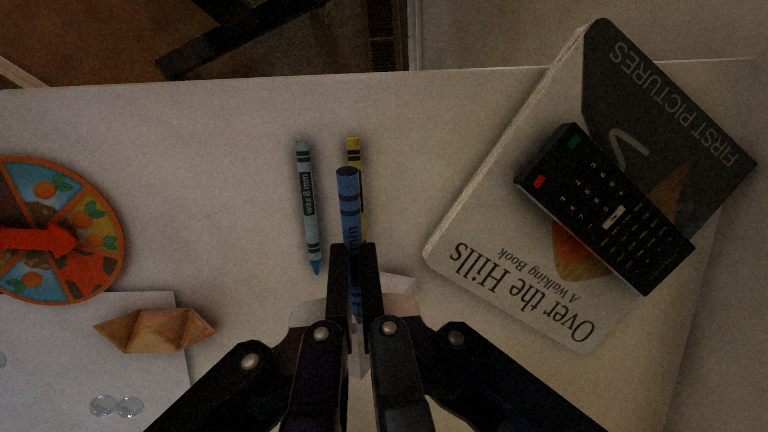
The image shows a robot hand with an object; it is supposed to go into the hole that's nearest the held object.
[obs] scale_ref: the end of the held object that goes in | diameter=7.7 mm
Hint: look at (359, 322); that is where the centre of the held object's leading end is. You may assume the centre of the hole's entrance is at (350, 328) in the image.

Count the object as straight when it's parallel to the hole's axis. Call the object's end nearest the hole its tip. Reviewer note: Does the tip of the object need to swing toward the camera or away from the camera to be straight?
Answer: The tip needs to swing 19° toward the camera.

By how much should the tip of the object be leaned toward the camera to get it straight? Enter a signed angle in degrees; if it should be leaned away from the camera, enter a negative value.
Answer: 19°

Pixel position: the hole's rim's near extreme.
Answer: (351, 334)

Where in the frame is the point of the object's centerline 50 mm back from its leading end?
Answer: (353, 248)

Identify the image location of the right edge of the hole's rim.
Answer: (359, 327)

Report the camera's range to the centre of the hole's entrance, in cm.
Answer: 16.5 cm

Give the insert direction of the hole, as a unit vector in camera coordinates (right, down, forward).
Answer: [0.05, 0.96, 0.28]

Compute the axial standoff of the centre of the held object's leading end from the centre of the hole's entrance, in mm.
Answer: 3 mm

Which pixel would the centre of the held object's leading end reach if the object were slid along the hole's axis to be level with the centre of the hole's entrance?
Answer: (360, 327)

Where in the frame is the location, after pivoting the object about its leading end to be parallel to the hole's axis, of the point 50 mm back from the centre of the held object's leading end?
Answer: (351, 230)
